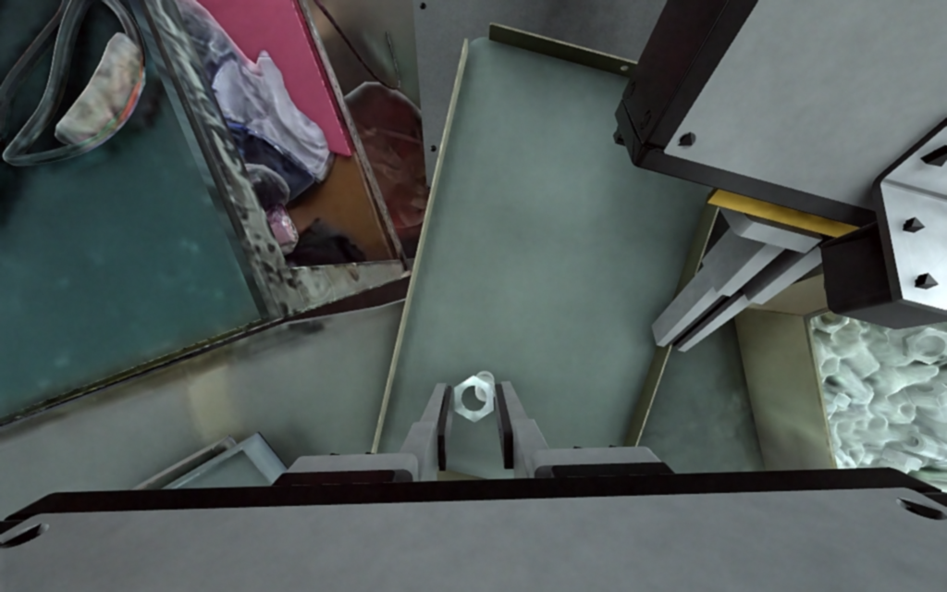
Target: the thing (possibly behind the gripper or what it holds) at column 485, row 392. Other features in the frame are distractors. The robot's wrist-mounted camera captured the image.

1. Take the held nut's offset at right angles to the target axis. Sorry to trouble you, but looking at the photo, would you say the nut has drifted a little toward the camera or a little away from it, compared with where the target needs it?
toward
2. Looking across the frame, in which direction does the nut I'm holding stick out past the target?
To the left.
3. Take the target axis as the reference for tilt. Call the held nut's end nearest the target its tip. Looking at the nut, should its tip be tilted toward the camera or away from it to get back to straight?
toward
